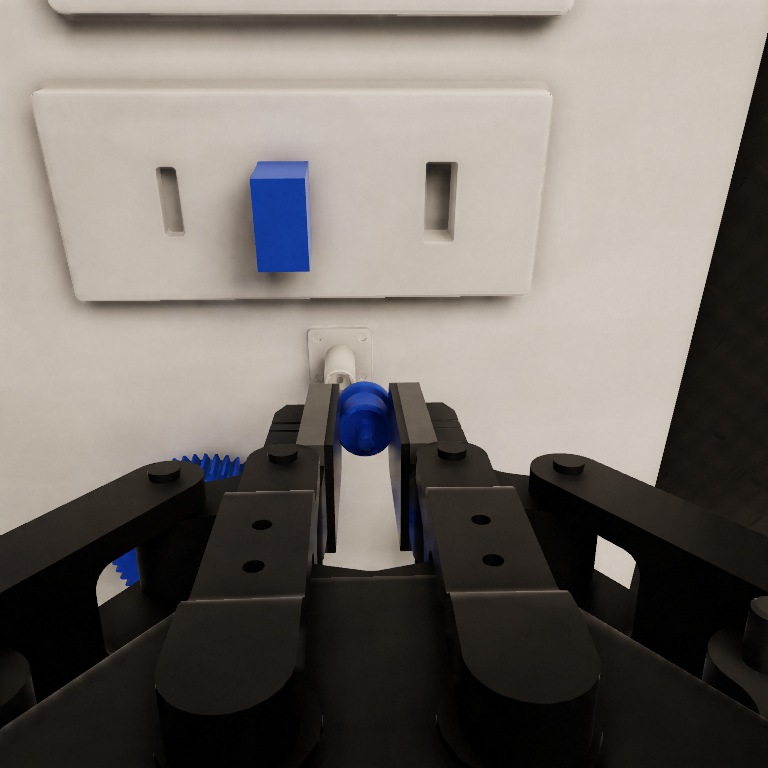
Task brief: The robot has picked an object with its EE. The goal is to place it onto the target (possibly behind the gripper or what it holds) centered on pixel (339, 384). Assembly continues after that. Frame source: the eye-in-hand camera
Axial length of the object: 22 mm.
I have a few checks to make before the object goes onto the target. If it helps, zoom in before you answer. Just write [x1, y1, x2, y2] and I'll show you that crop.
[280, 310, 460, 490]
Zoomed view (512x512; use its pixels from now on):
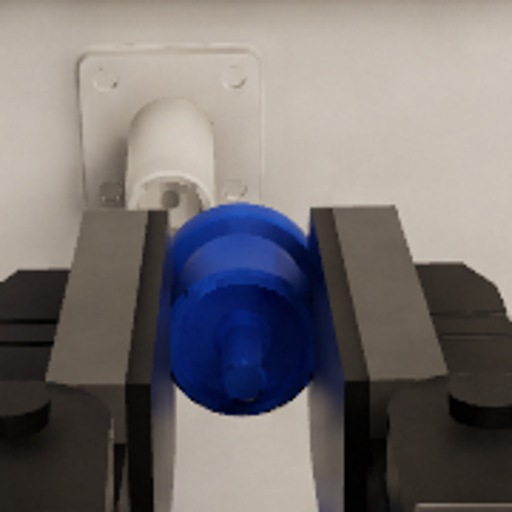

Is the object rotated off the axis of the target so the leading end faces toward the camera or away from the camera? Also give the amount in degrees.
away, 10 degrees

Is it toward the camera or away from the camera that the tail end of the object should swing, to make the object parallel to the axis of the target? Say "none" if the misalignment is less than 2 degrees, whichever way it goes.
away
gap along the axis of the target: 15.8 mm
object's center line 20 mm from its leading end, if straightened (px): x=245, y=415

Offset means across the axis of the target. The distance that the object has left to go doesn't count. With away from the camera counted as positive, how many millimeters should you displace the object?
2.6 mm

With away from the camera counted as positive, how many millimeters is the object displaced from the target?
-2.6 mm
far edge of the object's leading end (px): x=240, y=351
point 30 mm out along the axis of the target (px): x=167, y=401
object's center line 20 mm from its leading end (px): x=243, y=373
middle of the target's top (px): x=170, y=211
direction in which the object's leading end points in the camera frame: [-0.04, -0.33, 0.94]
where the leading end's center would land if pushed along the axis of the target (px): x=235, y=185
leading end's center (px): x=239, y=276
